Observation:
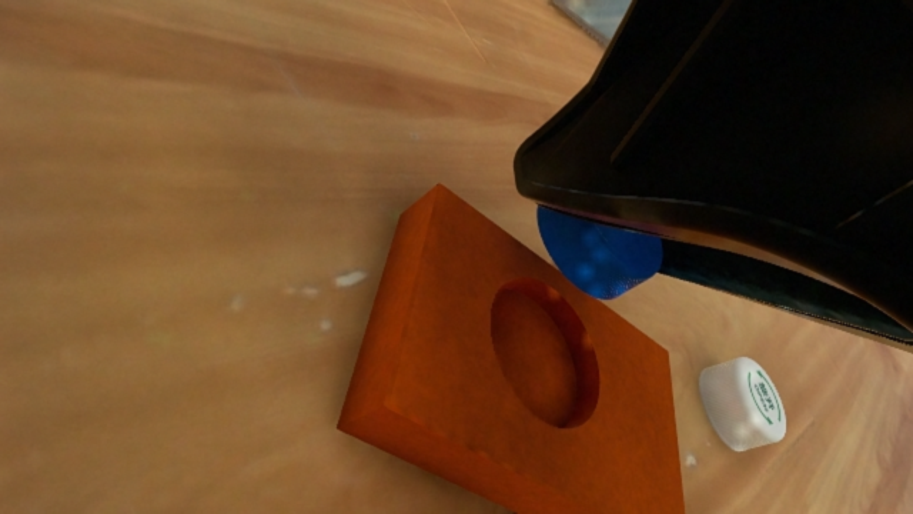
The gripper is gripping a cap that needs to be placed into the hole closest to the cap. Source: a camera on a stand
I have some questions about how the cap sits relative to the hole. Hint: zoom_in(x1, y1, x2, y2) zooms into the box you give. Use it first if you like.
zoom_in(320, 4, 830, 514)
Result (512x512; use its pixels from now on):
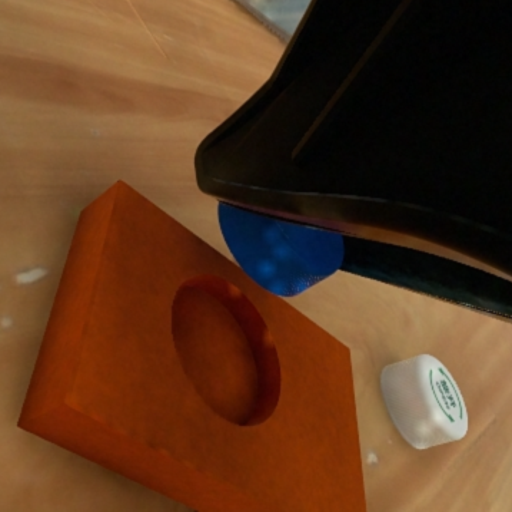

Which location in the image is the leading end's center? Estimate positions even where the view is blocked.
(264, 239)

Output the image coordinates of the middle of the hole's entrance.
(229, 346)

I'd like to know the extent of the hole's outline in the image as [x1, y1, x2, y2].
[171, 273, 281, 425]

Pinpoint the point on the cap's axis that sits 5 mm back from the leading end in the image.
(280, 229)

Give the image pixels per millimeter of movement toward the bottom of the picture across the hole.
4.5

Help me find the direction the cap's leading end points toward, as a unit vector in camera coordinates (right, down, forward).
[-0.59, 0.46, 0.66]

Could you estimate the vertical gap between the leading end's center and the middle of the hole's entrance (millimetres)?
12.5 mm

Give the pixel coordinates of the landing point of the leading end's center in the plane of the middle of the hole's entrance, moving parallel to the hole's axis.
(226, 261)

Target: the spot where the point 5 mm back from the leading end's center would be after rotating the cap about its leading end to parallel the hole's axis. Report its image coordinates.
(281, 229)

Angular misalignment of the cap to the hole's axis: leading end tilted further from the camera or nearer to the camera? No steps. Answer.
Further

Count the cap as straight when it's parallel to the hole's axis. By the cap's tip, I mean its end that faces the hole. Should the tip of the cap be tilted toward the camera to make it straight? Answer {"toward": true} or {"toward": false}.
{"toward": true}

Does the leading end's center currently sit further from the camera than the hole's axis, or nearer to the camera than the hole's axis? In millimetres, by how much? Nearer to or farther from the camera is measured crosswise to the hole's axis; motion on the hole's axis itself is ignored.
Further, 15.6 mm

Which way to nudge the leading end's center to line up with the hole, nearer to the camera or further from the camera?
Nearer
